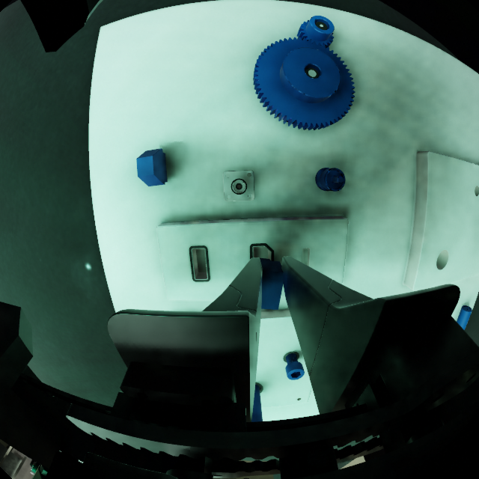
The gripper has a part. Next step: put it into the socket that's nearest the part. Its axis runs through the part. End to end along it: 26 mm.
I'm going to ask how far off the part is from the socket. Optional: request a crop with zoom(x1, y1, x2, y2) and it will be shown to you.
zoom(220, 240, 320, 340)
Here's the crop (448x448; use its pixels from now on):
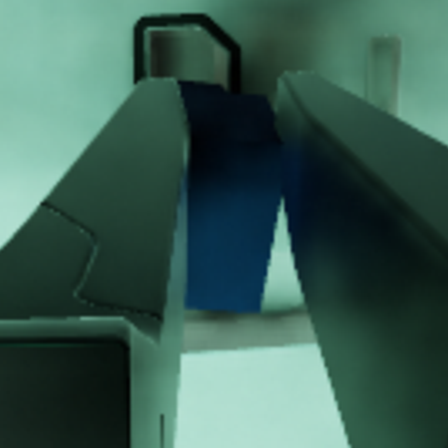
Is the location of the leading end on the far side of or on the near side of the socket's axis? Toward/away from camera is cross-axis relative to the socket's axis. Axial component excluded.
Far side
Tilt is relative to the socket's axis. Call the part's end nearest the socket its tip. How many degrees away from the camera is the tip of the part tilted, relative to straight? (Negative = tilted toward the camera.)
2°
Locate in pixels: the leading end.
(198, 141)
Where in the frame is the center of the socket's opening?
(188, 96)
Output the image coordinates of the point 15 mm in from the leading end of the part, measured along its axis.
(210, 186)
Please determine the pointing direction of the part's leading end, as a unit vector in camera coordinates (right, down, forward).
[0.00, -0.23, 0.97]
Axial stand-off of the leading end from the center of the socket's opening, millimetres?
0.8 mm
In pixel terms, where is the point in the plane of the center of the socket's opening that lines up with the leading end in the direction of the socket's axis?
(197, 138)
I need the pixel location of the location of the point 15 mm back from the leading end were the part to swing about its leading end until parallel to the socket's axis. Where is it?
(211, 190)
